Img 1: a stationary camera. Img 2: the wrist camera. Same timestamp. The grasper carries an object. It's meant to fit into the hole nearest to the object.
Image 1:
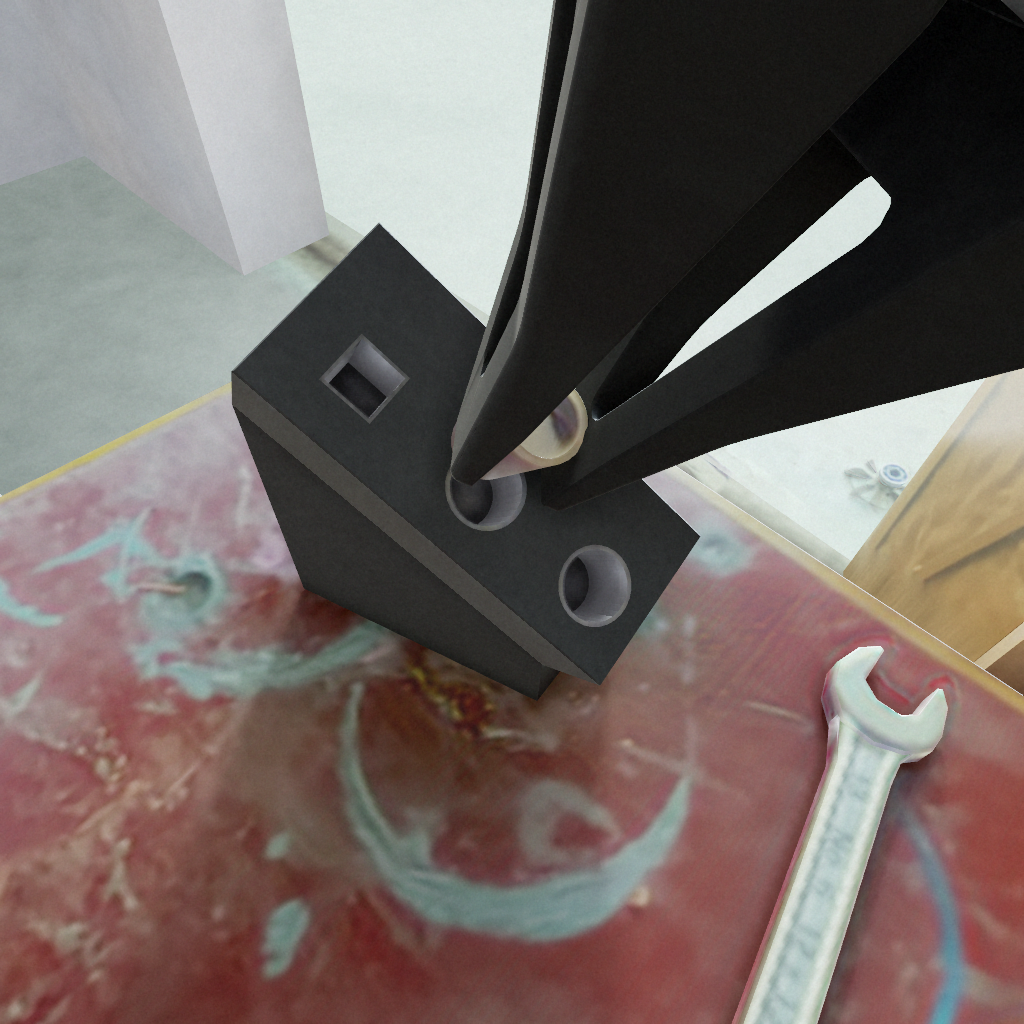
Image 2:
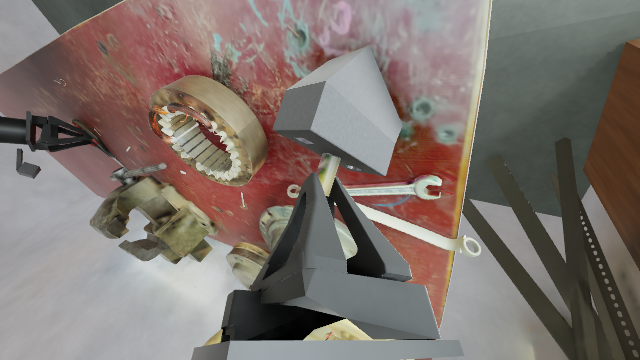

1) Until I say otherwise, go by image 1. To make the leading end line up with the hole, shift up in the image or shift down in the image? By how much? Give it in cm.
0.76 cm down
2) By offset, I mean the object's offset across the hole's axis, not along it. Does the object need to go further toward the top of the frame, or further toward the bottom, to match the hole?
Further toward the bottom
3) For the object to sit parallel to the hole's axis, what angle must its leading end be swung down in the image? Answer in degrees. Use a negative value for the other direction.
1
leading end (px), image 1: (485, 443)
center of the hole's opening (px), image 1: (486, 487)
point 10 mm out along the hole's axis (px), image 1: (506, 482)
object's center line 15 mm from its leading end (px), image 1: (516, 431)
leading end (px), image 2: (331, 156)
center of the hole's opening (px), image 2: (331, 156)
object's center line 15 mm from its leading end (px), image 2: (324, 177)
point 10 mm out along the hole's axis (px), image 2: (327, 168)
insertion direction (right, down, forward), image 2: [0.30, -0.95, 0.08]
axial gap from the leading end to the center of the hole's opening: 0.22 cm
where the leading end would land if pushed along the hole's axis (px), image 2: (332, 153)
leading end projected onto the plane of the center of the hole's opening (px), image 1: (481, 445)
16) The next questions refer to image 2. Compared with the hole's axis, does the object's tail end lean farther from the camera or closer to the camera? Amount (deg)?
1° farther
